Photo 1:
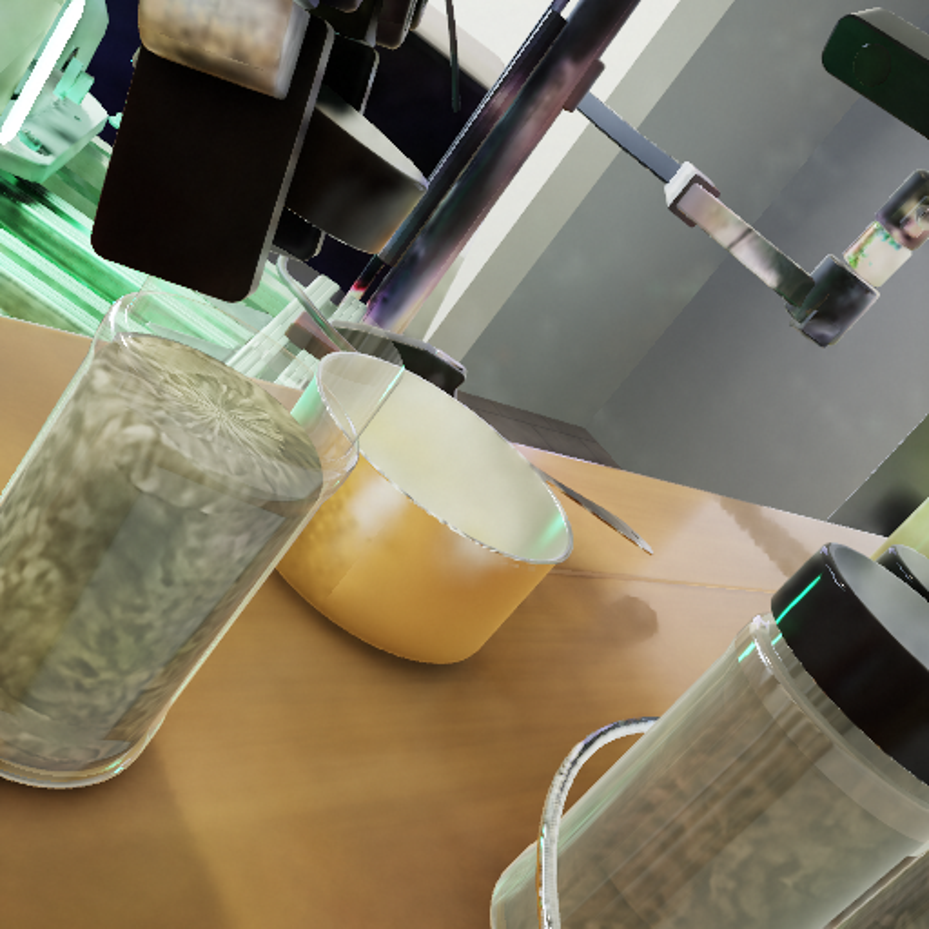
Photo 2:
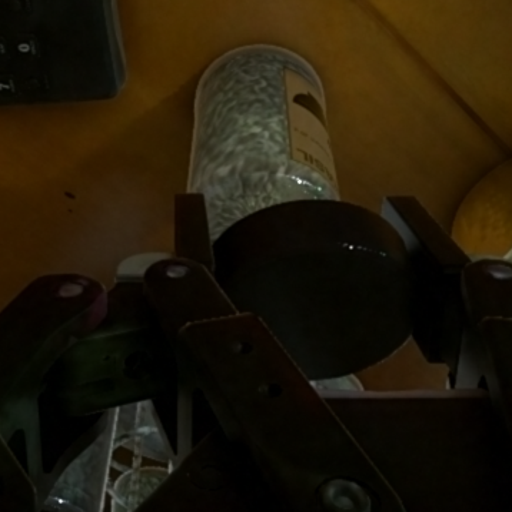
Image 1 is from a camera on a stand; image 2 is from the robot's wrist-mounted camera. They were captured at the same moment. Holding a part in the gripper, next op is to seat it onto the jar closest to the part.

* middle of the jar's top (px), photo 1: (245, 374)
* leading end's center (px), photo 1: (261, 157)
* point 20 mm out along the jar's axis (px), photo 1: (315, 272)
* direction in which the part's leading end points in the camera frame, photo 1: [-0.63, 0.73, 0.25]
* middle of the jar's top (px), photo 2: (262, 241)
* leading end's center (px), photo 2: (303, 273)
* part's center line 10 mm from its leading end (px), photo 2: (310, 309)
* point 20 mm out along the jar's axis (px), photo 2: (264, 298)
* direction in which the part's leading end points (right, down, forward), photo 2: [0.01, -0.61, 0.79]
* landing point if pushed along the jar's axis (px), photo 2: (296, 194)
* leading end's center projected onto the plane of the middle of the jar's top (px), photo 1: (171, 301)

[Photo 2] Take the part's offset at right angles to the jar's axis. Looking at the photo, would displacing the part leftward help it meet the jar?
Yes

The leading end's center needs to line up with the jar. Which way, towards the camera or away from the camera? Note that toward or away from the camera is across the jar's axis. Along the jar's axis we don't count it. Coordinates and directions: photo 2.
away

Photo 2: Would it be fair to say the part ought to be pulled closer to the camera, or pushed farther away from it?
pushed

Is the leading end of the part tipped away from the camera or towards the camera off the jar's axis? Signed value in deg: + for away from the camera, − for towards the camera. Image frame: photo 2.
-4

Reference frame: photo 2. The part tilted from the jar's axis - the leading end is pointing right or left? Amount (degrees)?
4° left

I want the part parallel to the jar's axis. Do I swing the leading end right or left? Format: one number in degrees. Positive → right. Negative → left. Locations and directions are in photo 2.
4

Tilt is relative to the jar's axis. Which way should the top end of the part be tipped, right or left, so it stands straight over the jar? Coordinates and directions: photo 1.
It should be tipped left.

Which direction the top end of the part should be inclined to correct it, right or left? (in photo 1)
It should be inclined to the left.

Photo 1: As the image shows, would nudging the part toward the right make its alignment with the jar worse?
No

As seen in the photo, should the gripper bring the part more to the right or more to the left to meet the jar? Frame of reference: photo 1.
It should bring it more to the right.
